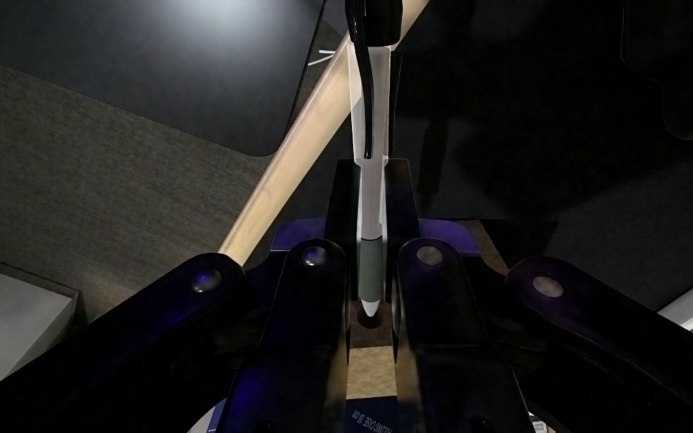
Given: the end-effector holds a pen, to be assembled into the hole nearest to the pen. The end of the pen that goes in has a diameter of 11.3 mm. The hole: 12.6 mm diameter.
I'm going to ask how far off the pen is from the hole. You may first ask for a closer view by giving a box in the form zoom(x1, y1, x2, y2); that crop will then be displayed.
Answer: zoom(320, 250, 440, 370)
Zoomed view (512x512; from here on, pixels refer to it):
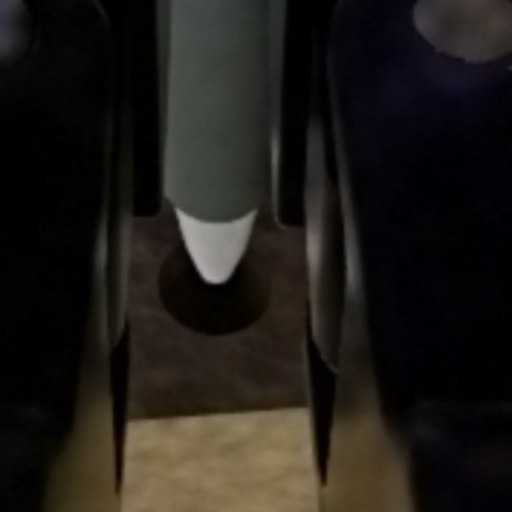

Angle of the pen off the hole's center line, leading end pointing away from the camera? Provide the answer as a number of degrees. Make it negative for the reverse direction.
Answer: 4

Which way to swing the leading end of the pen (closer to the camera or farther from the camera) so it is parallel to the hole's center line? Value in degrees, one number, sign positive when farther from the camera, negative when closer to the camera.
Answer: -4
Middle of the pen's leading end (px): (215, 268)
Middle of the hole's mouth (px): (215, 283)
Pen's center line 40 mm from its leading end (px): (217, 31)
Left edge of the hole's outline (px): (157, 281)
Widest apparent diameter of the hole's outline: 116 px
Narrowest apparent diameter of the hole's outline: 100 px
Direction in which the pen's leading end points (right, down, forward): [0.05, 0.73, 0.68]
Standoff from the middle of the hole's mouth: 2.4 mm
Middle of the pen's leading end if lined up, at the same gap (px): (215, 270)
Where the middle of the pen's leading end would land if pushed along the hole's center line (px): (215, 281)
